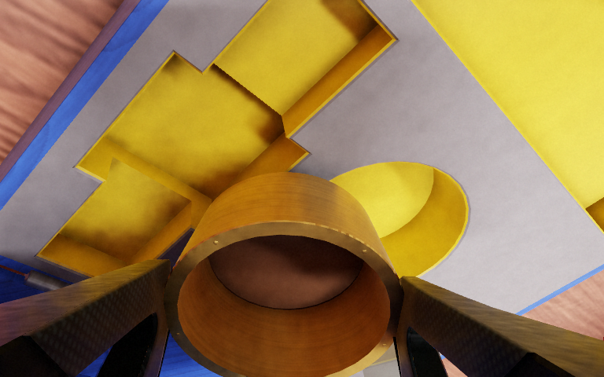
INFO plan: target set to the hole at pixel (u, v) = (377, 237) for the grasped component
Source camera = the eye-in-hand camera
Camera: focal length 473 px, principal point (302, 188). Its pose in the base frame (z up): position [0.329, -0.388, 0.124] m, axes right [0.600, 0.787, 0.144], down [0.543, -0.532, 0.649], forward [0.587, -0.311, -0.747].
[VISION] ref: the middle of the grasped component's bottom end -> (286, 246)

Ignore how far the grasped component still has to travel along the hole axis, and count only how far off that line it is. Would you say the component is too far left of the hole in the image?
Yes
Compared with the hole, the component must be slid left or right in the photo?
Right
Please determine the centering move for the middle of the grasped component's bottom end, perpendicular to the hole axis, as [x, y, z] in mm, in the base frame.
[23.6, 18.5, 0.0]
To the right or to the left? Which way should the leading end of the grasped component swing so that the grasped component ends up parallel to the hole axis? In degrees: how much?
left, 6°
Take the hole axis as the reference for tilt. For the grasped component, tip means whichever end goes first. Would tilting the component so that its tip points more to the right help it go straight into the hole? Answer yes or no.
no
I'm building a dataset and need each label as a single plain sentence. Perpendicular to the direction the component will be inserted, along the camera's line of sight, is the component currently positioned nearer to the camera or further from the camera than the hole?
It is positioned nearer to the camera.
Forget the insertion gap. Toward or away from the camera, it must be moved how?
Away from the camera
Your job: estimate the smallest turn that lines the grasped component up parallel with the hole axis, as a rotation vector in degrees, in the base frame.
[-2, 11, 0]
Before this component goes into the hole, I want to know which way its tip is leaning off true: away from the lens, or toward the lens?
Away from the lens
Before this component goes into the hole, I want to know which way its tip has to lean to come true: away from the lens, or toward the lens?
Toward the lens
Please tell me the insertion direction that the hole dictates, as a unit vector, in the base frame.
[0.00, 0.00, -1.00]
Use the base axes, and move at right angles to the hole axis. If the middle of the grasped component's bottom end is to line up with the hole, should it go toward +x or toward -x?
+x
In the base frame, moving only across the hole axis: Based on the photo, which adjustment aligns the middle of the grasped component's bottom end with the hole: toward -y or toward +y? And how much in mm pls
+y, 18.5 mm
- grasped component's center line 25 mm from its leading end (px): (284, 313)
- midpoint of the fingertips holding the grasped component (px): (285, 290)
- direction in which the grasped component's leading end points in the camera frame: [0.00, -0.55, 0.83]
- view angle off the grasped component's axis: 40°
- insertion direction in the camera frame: [-0.14, -0.65, 0.75]
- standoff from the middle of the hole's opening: 6.3 mm
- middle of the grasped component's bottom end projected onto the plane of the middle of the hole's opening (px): (284, 230)
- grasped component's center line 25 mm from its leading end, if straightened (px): (299, 321)
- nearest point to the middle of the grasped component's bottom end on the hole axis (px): (382, 252)
